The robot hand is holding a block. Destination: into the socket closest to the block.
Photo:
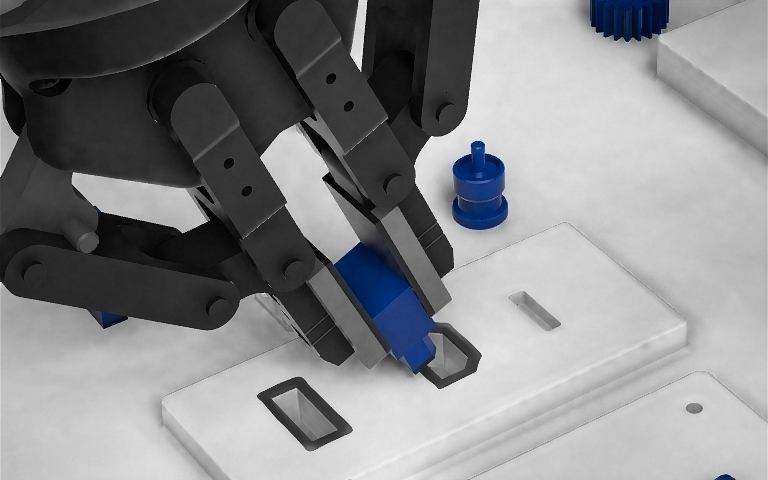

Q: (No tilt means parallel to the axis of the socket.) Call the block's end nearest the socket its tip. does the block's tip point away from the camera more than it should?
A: yes

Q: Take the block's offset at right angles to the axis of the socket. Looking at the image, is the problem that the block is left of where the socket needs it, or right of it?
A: It's left of it.

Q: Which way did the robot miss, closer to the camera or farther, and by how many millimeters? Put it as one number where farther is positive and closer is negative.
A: -3.8 mm

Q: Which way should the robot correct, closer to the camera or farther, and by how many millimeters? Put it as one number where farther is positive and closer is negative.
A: +3.8 mm

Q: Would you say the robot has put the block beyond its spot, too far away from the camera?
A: No

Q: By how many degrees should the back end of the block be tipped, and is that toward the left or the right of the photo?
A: 20°, toward the right.
